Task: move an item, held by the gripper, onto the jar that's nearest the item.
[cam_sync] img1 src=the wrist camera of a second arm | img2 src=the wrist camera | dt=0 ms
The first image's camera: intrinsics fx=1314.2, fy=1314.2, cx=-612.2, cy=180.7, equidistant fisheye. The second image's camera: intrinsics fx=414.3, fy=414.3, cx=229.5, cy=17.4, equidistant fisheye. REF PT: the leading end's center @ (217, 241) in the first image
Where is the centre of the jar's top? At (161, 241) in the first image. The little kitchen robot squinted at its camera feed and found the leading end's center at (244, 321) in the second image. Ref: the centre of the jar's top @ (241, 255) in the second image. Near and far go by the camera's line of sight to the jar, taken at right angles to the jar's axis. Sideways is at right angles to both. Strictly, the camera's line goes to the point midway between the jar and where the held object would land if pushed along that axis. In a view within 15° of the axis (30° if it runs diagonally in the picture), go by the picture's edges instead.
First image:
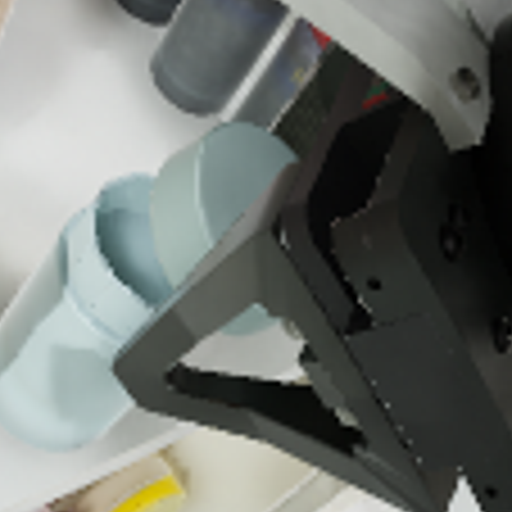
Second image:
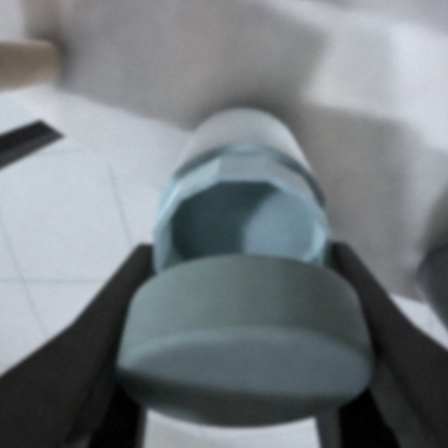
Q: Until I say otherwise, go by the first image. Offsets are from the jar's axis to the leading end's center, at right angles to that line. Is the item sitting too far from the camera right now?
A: Yes
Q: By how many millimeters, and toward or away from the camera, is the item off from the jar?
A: 2 mm away from the camera.
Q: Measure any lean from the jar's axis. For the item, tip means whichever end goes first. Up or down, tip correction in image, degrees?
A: Down 18°
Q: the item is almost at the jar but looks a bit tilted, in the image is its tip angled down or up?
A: its tip is angled up.
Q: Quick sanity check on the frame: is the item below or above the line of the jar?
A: Below
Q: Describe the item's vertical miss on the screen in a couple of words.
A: Too far down
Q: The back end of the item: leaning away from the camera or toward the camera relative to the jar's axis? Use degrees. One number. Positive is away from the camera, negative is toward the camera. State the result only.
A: 3
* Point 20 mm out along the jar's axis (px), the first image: (200, 189)
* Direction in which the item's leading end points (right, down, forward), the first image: [-0.20, 0.37, 0.91]
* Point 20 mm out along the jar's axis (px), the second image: (241, 313)
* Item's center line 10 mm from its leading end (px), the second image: (245, 365)
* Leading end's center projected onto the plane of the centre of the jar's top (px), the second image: (244, 294)
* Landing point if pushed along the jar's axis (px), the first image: (197, 266)
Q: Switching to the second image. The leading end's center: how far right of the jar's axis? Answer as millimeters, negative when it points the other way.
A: 1
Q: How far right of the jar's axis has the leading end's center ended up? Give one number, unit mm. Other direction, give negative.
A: 1
